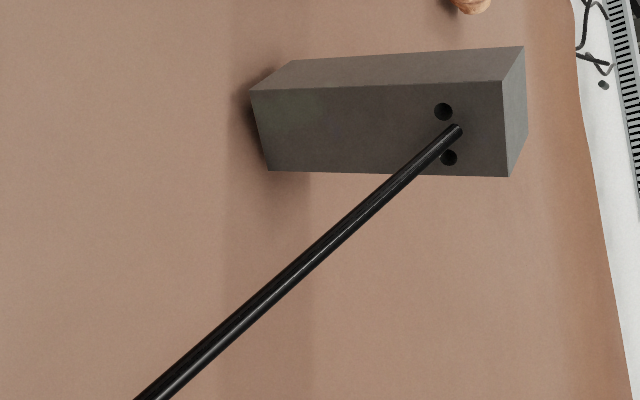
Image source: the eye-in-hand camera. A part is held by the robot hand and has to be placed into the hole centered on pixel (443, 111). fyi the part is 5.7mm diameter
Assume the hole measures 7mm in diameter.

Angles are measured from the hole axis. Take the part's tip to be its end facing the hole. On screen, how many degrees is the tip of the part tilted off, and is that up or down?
7°, up
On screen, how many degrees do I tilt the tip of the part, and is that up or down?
7°, down
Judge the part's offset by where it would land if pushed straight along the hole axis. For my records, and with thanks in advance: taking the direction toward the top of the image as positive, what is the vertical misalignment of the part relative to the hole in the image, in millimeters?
-4 mm
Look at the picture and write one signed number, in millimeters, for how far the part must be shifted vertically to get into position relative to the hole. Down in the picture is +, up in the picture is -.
-4 mm
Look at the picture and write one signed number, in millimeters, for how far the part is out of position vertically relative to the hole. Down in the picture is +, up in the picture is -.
+4 mm
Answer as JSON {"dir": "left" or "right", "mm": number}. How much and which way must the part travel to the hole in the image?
{"dir": "left", "mm": 6}
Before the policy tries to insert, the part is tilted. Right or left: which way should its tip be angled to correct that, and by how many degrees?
Left, 14 degrees
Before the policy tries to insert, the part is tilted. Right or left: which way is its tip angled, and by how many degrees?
Right, 14 degrees
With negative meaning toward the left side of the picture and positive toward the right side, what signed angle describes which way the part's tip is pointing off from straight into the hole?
+14°
